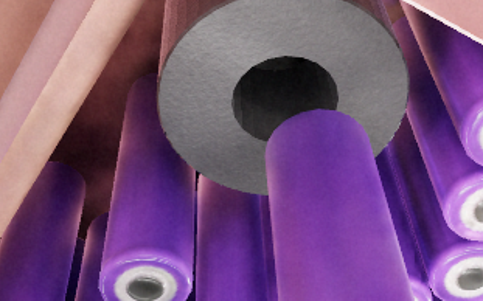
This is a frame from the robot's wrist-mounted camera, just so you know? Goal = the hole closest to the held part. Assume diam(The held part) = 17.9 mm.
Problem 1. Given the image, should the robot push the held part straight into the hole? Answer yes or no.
No. Move the held part 4.3 mm to the left and 2.0 mm away from the viewer. Then guide it straight in.
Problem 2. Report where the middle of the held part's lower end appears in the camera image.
(317, 148)
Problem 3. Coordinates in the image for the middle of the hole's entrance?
(285, 101)
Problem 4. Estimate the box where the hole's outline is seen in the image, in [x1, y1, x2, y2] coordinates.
[231, 55, 338, 143]
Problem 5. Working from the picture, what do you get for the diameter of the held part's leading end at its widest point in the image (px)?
104 px
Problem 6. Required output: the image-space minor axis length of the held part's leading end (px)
82 px
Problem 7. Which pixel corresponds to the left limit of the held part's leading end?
(265, 157)
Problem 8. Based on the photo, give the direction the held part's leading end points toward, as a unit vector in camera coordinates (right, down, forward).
[-0.12, -0.51, 0.85]
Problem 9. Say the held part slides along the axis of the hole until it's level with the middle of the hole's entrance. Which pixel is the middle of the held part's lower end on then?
(306, 89)
